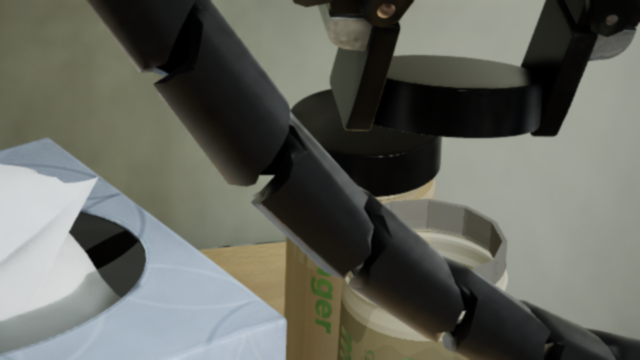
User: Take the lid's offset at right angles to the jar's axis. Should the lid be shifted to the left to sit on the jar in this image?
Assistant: Yes
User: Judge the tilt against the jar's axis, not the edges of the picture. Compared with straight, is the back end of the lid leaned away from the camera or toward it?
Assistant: Away from the camera
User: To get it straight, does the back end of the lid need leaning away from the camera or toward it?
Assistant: Toward the camera
